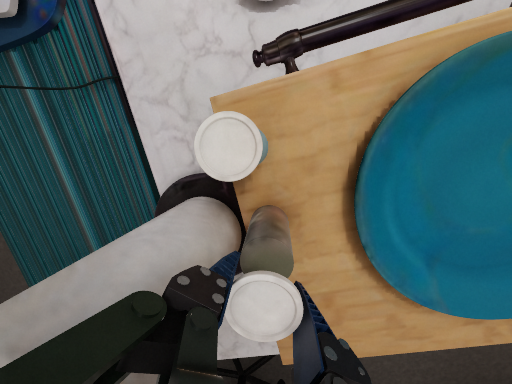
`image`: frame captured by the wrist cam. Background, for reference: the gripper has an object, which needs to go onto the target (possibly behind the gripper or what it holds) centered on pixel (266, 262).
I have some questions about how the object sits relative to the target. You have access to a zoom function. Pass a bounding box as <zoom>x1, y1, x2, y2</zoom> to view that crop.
<zoom>210, 200, 370, 360</zoom>
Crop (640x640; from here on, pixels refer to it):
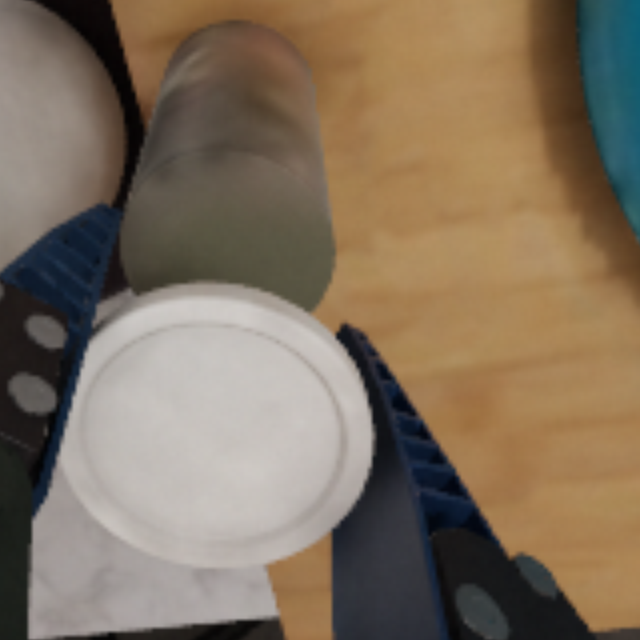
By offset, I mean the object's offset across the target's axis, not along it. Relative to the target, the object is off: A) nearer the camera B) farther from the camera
B
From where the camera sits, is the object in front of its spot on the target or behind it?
behind
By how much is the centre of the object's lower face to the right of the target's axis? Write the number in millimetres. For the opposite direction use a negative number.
0
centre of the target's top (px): (226, 251)
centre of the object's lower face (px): (213, 414)
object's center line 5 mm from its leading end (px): (211, 441)
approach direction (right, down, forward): [0.10, -0.23, 0.97]
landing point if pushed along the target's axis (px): (226, 270)
